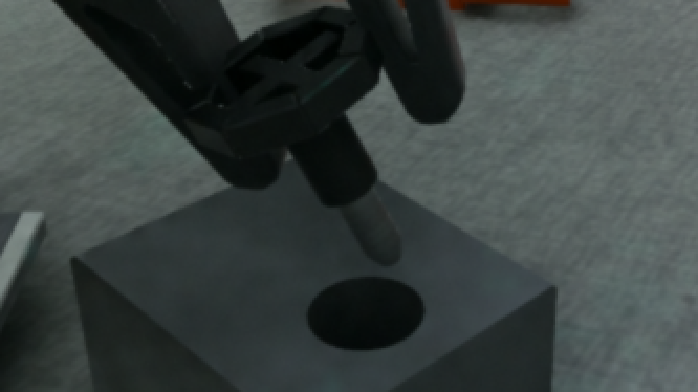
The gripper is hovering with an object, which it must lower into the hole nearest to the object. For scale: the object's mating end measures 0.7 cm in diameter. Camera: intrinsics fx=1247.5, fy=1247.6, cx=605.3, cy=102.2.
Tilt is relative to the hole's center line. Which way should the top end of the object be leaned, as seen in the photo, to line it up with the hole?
Right
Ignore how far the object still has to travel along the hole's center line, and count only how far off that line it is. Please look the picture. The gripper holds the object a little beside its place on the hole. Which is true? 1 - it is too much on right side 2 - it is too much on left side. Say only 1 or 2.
1
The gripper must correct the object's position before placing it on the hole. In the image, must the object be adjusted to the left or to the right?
To the left
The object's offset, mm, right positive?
3.0 mm
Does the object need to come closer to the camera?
Yes.
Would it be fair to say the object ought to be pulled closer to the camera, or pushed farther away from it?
pulled
